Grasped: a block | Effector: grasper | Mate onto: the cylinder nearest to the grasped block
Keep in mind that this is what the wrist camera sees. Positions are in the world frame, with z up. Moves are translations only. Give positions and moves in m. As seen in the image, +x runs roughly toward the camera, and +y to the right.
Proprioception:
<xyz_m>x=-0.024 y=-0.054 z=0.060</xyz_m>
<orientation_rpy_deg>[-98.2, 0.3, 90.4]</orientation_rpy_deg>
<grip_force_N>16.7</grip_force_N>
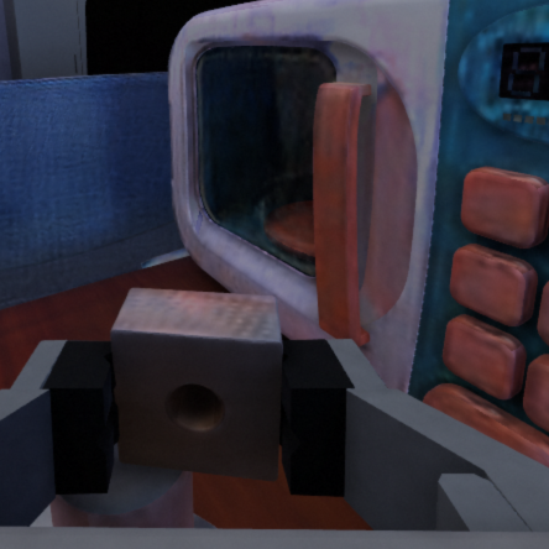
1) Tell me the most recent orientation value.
[-98.2, 0.3, 90.4]
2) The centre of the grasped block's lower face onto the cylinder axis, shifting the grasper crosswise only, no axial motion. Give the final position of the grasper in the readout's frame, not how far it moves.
x=-0.024 y=-0.070 z=0.060
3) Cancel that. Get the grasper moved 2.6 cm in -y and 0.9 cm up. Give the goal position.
x=-0.024 y=-0.080 z=0.069
